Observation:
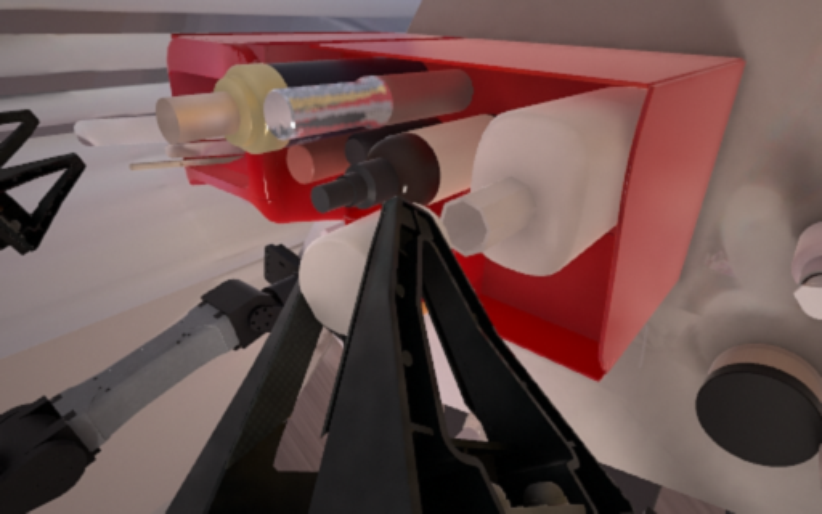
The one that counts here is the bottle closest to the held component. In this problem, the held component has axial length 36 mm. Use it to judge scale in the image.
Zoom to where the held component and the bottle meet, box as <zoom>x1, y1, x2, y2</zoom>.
<zoom>260, 110, 520, 370</zoom>
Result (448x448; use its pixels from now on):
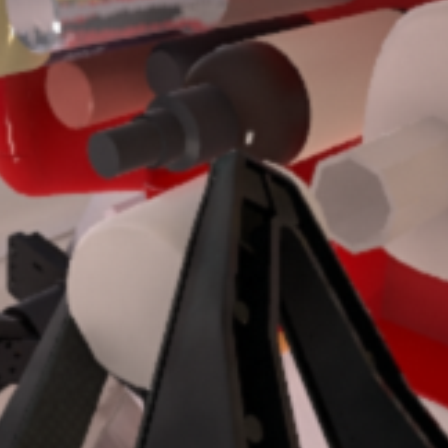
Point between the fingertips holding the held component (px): [182, 223]
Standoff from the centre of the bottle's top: 28.1 mm
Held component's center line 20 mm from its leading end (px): [197, 271]
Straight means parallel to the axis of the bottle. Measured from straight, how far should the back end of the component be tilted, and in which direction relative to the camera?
12.8°, away from the camera
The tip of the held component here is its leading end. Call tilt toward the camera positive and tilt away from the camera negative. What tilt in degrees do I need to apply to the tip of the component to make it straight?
+12.8°
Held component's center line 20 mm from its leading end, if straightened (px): [175, 275]
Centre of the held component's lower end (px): [258, 234]
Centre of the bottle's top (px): [351, 202]
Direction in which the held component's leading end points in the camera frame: [0.45, -0.30, 0.84]
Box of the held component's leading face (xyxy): [192, 159, 329, 306]
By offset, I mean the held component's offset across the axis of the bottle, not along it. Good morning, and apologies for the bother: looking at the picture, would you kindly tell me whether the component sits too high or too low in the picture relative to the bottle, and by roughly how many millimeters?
Too high, by 2.2 mm
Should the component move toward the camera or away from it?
away
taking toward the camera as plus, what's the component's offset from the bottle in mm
+1.5 mm
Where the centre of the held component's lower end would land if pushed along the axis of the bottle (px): [351, 189]
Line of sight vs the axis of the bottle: 38.5 degrees
